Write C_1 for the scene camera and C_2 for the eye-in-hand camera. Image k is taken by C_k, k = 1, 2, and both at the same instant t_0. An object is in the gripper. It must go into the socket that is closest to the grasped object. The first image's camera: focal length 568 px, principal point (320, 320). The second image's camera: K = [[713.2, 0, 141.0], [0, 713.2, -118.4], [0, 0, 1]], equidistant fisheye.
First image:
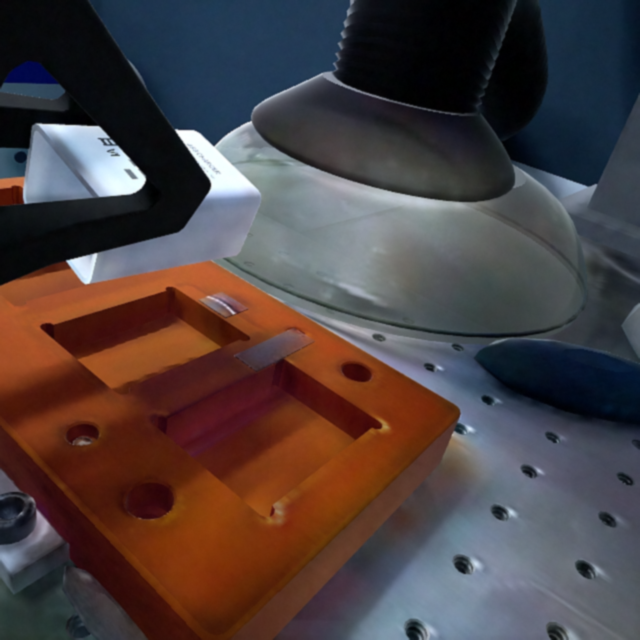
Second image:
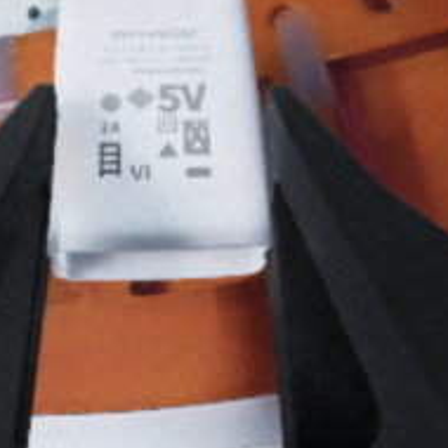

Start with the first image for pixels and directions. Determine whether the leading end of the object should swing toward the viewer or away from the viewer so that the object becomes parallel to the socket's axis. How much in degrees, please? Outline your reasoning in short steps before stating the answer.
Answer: Leading end at (137, 233)
10 mm back along its center line: (146, 202)
If it were straight, that would be at (139, 197)
The difference has a component of 2.7 px toward the viewer
At about 1.38 px/mm, that's 2.7 / 1.38 = 2.0 mm
Its back end leans asin(2.0 / 10) = 12° that way, so its leading end points away from the viewer
Answer: Toward, 12°

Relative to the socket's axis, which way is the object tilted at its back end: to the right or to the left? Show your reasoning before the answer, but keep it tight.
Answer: Leading end at (137, 233)
10 mm back along its center line: (146, 202)
If it were straight, that would be at (139, 197)
The difference has a component of 6.9 px to the right
At about 4.06 px/mm, that's 6.9 / 4.06 = 1.7 mm
Its back end leans asin(1.7 / 10) = 10° that way, so its leading end points to the left
Answer: Right

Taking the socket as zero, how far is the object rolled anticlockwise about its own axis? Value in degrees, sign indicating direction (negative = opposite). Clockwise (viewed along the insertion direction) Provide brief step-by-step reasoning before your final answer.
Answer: Across its leading end, its midline runs from (53, 244) to (205, 224)
Matched to the socket, that would run from (56, 248) to (202, 221)
So it's rolled about 4° clockwise
Answer: -4

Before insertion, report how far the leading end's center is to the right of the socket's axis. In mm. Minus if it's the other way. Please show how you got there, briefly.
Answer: Leading end at (137, 233), socket at (150, 332)
Gap along the axis ≈ 30.3 mm
Pushed straight in, it lands at (133, 328)
Its miss has a component of 17.2 px to the left
Scale that way ≈ 3.56 px/mm
Offset = 17.2 / 3.56 = 4.8 mm
Answer: -4.8

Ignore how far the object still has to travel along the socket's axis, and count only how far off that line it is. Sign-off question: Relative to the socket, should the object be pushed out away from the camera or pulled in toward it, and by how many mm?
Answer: In toward the camera, 1.8 mm

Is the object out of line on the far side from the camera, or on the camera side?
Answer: On the far side from the camera, 1.8 mm.
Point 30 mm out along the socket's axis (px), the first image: (156, 238)
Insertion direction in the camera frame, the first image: [-0.20, 0.85, 0.49]
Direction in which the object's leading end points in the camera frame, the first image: [-0.40, 0.71, 0.58]
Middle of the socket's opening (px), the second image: (204, 184)
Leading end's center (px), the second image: (154, 159)
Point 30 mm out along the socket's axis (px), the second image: (176, 142)
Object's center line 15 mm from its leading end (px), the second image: (156, 128)
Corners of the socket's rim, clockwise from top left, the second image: (113, 105), (271, 73), (309, 269), (130, 298)
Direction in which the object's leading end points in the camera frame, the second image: [0.00, 0.68, 0.74]
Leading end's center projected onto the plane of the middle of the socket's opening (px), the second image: (186, 199)

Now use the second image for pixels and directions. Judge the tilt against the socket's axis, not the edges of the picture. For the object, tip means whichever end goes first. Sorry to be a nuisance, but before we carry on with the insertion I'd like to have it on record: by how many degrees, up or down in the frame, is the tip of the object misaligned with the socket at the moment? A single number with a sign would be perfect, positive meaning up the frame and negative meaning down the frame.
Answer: -2°

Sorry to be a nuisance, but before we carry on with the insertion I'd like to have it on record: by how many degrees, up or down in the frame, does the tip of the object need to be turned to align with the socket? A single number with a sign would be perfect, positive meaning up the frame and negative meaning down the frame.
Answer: +2°
